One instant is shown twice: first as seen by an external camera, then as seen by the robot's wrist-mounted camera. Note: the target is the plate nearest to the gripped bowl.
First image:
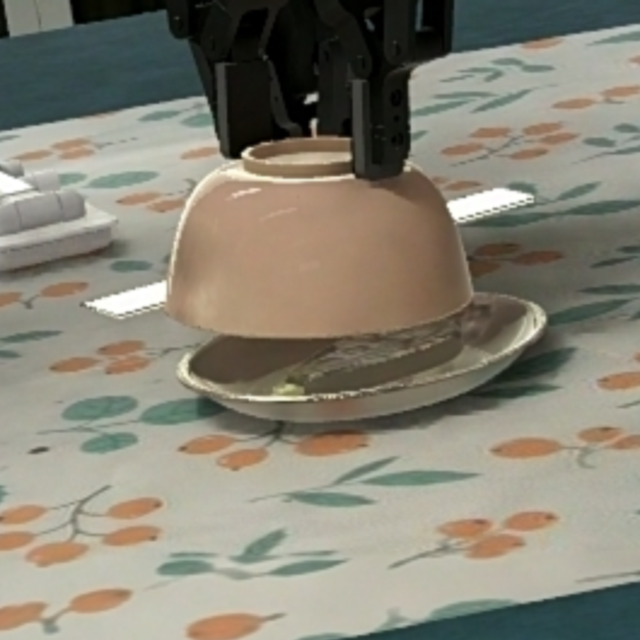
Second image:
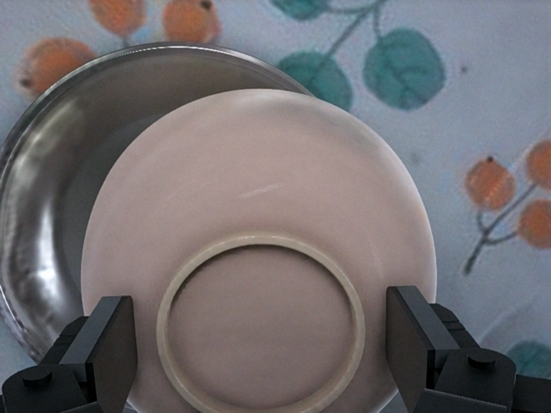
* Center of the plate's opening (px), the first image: [361, 342]
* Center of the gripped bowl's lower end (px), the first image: [318, 301]
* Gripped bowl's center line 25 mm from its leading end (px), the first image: [315, 238]
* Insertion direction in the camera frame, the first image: [0.14, 0.94, 0.32]
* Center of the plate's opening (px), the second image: [183, 241]
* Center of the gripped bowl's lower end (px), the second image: [260, 262]
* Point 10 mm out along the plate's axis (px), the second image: [181, 246]
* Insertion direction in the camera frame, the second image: [-0.09, -0.14, 0.99]
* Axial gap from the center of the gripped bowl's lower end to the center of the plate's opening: 1.20 cm
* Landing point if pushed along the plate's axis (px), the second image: [258, 254]
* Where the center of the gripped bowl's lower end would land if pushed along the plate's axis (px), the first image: [323, 331]
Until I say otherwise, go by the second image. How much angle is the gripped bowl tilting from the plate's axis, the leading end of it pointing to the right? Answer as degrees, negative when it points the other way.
3.2
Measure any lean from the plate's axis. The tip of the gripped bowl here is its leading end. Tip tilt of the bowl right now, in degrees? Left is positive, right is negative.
-3.2°
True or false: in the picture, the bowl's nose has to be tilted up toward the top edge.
False
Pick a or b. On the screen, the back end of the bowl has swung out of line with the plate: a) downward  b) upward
a
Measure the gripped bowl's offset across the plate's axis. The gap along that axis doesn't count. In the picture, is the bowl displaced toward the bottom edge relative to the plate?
Yes
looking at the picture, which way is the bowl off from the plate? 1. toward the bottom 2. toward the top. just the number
1
